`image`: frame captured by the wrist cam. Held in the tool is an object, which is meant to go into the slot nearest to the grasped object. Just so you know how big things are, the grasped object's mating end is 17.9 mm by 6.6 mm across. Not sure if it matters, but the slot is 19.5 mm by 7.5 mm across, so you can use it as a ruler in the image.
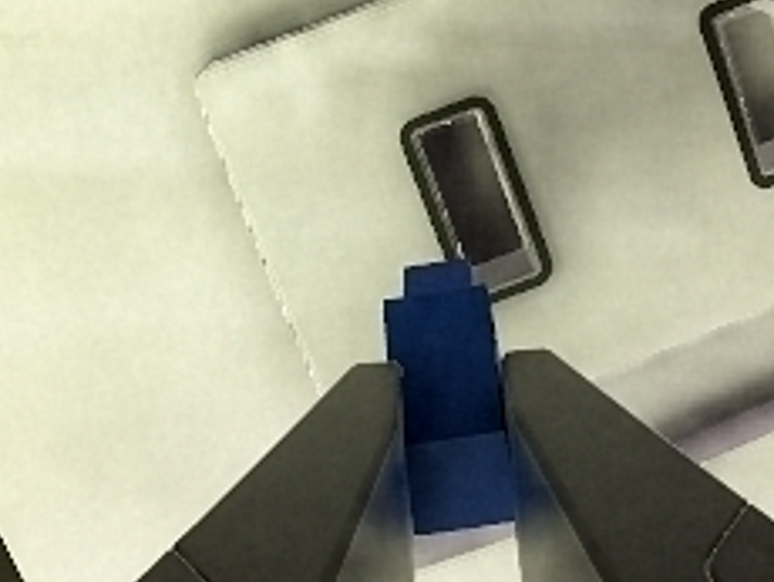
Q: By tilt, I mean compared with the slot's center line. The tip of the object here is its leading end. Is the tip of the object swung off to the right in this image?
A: Yes.
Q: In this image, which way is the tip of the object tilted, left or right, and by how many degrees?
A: Right, 5 degrees
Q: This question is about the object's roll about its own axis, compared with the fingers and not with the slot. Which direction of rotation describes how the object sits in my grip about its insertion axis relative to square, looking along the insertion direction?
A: Counterclockwise
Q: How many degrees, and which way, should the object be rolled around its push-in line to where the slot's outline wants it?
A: 10° counterclockwise.
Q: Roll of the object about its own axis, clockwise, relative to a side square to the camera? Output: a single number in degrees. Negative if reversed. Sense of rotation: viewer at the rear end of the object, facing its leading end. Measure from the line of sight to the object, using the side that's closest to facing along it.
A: -7
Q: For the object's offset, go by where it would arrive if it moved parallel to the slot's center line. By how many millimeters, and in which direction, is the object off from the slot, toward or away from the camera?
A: 10 mm away from the camera
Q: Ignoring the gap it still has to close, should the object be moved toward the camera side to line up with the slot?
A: Yes
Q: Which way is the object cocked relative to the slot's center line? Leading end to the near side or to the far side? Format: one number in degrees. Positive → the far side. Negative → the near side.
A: -9
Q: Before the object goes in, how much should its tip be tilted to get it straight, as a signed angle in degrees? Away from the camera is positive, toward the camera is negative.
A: +9°
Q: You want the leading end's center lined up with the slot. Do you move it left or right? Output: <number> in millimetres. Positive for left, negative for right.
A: -7
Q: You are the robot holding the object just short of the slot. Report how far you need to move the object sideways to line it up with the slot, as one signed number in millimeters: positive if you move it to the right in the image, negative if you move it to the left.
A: +7 mm
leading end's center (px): (451, 339)
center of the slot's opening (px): (477, 204)
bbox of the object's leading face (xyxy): [404, 256, 497, 417]
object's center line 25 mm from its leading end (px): (458, 480)
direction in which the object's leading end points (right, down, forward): [-0.01, -0.21, 0.98]
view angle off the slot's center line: 13°
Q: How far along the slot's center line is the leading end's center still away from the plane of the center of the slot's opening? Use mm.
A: Can't tell exactly when looking along the axis: about 2 to 16 mm. A look from the side would settle it.
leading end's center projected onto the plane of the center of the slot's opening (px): (443, 303)
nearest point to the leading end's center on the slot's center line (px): (489, 230)
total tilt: 10°
